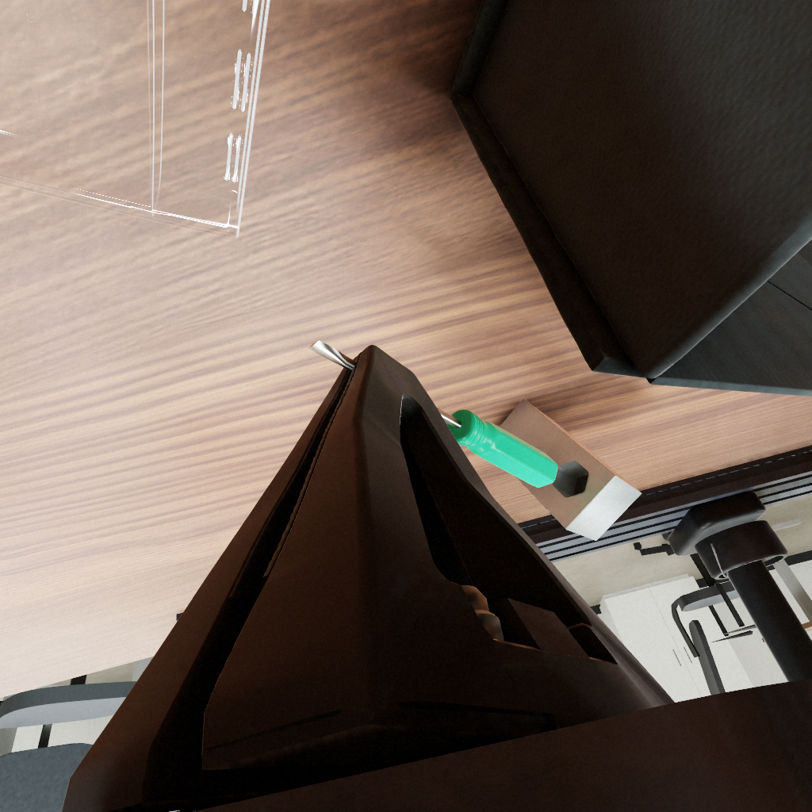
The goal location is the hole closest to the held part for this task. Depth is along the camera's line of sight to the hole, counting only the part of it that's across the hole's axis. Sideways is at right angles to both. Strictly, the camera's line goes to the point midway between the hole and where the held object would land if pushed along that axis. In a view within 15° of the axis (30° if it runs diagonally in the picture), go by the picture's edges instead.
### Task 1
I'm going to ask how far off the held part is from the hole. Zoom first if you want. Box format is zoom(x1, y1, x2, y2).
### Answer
zoom(450, 380, 630, 560)
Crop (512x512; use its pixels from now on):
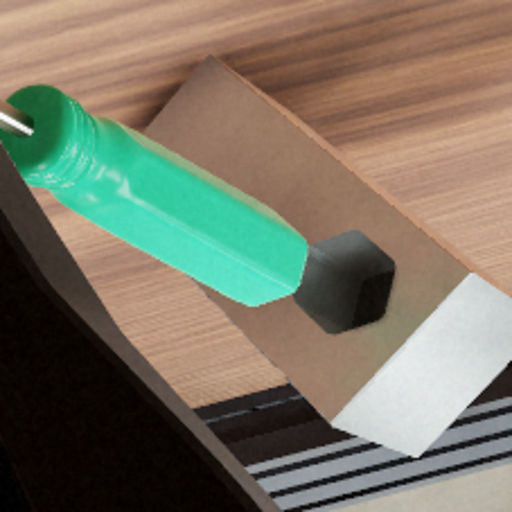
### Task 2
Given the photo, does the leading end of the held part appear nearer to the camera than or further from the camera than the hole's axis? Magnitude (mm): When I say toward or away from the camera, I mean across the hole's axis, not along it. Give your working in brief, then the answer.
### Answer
Leading end at (272, 264), hole at (343, 281)
Gap along the axis ≈ 21.4 mm
Pushed straight in, it lands at (345, 303)
Its miss has a component of 12.8 px nearer to the camera
Scale that way ≈ 7.34 px/mm
Offset = 12.8 / 7.34 = 1.7 mm
=> nearer, 1.7 mm
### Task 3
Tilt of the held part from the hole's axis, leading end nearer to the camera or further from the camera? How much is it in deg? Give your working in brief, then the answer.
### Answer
Leading end at (272, 264)
50 mm back along its center line: (34, 132)
If it were straight, that would be at (33, 136)
The difference has a component of 1.6 px further from the camera
At about 8.17 px/mm, that's 1.6 / 8.17 = 0.2 mm
Its rear end leans asin(0.2 / 50) = 0° that way
=> 0°
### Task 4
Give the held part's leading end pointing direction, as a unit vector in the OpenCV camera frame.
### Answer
[0.65, 0.35, 0.68]
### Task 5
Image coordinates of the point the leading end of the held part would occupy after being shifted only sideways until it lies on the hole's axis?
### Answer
(270, 240)
